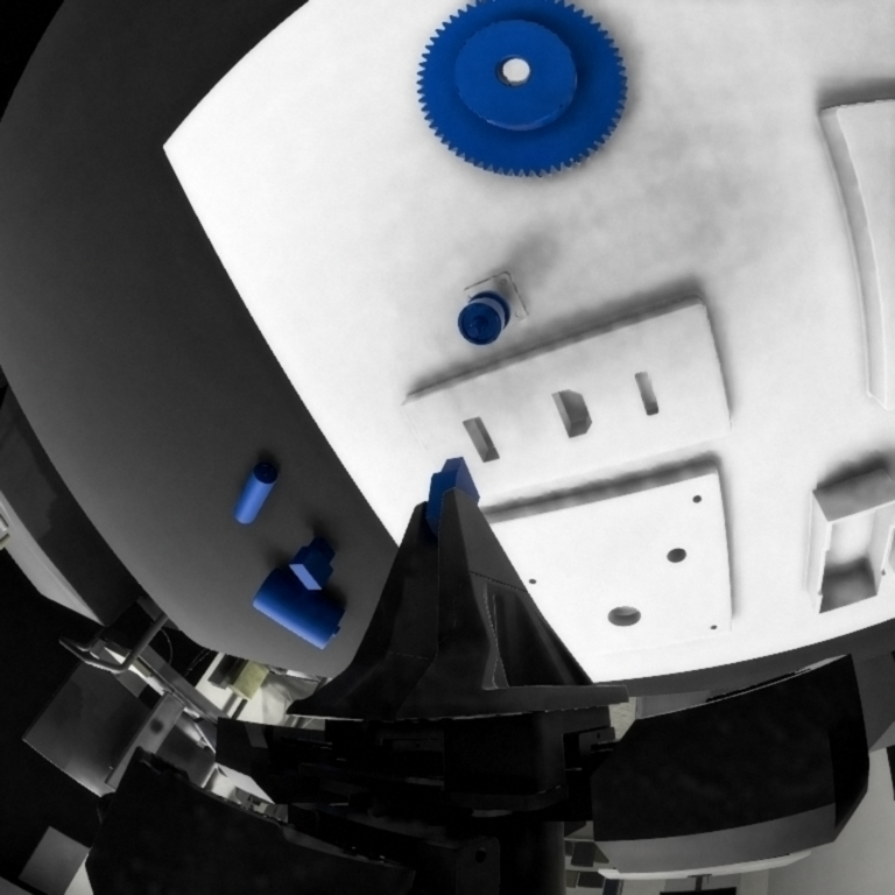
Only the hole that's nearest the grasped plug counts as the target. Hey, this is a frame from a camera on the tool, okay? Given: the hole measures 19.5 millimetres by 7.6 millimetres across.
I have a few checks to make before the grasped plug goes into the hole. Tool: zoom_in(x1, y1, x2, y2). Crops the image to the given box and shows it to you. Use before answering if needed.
zoom_in(410, 390, 550, 530)
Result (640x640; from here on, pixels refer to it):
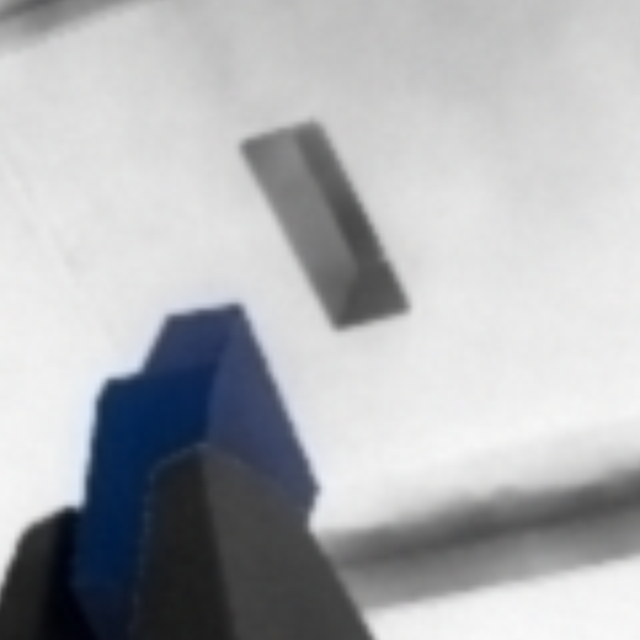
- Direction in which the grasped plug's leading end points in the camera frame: [0.26, -0.54, 0.80]
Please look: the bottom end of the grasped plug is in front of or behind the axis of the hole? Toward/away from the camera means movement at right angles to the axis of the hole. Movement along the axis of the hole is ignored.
Behind
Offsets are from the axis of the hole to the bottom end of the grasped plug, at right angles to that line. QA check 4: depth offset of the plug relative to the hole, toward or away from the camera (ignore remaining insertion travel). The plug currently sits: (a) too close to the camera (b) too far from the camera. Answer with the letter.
b
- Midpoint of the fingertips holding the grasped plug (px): (157, 510)
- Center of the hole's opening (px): (326, 227)
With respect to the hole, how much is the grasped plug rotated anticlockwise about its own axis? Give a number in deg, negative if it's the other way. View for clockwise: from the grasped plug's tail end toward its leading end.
-6
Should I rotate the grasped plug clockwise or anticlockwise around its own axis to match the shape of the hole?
Anticlockwise
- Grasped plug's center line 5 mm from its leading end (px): (228, 444)
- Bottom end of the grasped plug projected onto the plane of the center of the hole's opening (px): (301, 273)
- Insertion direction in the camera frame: [0.29, -0.53, 0.80]
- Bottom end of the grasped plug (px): (244, 404)
